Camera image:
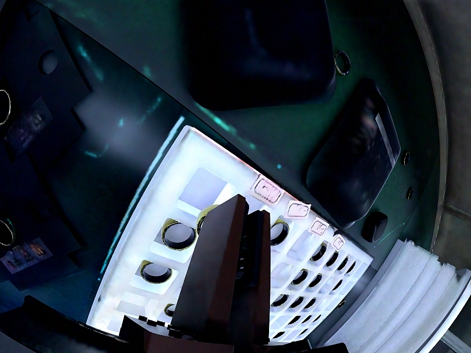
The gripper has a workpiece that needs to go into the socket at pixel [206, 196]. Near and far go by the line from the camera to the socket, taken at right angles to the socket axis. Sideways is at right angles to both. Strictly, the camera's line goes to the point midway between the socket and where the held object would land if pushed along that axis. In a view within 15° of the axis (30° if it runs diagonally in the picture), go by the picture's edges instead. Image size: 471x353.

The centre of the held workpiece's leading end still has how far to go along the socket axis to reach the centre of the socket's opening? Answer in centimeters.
0.91 cm

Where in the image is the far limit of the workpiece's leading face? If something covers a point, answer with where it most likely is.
[224, 234]

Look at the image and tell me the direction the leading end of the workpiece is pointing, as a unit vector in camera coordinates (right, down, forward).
[-0.23, -0.40, 0.89]

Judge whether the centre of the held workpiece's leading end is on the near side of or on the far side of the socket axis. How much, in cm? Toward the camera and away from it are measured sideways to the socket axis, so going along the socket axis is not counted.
far side, 1.22 cm

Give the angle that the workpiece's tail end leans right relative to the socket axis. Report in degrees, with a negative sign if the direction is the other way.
-10.0

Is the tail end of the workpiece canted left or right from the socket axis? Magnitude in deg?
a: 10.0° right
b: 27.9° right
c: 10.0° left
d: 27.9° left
c

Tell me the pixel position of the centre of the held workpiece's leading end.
[216, 221]

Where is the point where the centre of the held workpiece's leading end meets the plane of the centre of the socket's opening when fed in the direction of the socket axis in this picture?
[211, 213]

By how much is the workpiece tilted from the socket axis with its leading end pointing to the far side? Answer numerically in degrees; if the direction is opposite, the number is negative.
-1.1

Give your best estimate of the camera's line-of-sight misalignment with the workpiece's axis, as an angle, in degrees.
37.0°

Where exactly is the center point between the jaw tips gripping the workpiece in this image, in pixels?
[236, 215]
